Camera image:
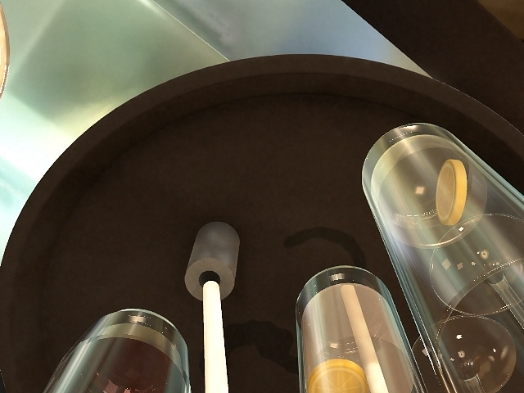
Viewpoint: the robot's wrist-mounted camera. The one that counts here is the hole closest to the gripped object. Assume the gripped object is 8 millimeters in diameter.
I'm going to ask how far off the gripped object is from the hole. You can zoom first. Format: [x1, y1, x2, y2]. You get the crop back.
[170, 240, 270, 340]
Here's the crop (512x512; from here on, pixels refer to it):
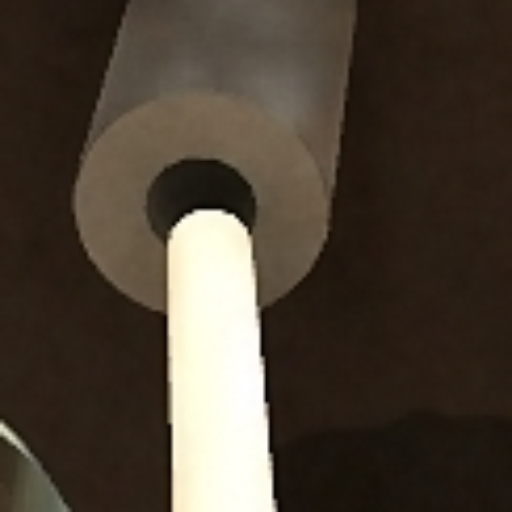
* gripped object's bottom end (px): (209, 247)
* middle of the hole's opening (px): (201, 208)
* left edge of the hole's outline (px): (145, 197)
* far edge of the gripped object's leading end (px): (201, 285)
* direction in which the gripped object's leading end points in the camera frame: [-0.10, -0.26, 0.96]
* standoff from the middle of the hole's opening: 8 mm
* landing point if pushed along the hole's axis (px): (217, 207)
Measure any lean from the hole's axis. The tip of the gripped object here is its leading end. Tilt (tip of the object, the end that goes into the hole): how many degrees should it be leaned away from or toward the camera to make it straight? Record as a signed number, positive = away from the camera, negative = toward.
-6.0°
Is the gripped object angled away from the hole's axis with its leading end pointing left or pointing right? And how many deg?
left, 5.8 degrees
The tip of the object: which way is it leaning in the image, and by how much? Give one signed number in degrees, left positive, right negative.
5.8°
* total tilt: 8.3 degrees
